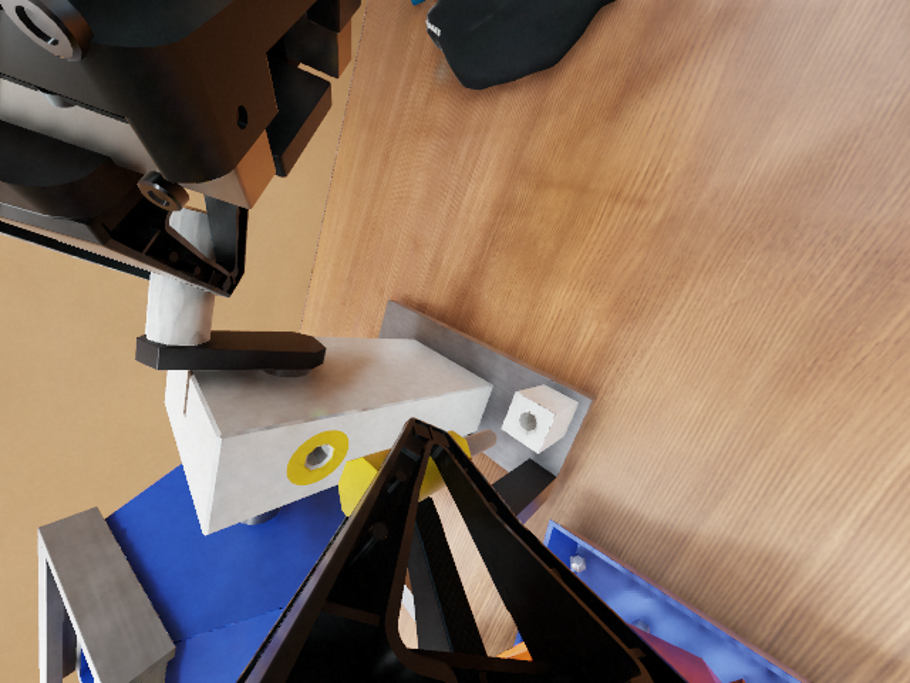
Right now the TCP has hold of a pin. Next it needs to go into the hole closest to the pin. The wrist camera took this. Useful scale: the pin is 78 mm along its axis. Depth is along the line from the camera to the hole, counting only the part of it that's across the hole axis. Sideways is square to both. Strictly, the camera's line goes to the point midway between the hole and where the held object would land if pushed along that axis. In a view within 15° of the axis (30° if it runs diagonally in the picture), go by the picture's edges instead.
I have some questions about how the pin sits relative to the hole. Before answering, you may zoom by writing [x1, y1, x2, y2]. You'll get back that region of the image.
[410, 350, 560, 500]
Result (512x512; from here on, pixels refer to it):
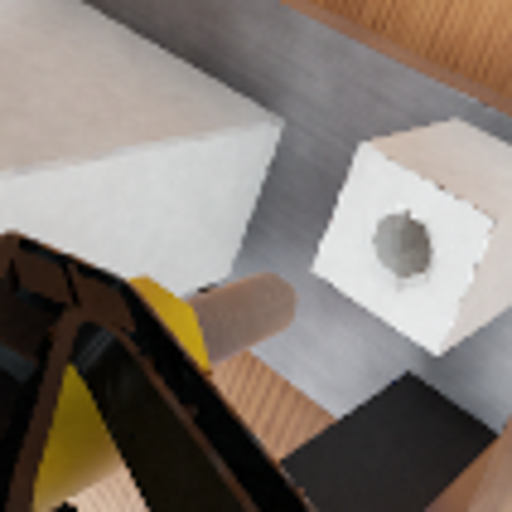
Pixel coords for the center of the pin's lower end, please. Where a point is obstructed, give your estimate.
(284, 296)
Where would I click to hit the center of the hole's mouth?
(397, 246)
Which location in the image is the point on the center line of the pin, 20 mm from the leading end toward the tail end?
(214, 326)
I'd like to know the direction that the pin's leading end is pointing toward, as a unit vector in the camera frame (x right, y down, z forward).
[0.53, 0.10, 0.84]
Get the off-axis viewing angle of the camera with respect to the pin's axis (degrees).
27
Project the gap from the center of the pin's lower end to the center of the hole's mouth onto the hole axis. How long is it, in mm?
28 mm
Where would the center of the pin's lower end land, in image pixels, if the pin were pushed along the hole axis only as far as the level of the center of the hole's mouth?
(376, 254)
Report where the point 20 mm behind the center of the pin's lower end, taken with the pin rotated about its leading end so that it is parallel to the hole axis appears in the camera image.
(198, 335)
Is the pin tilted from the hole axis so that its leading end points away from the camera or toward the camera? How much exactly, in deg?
8° away
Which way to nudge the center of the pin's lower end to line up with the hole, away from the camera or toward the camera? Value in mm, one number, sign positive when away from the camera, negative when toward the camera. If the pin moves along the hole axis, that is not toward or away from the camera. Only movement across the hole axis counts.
-4
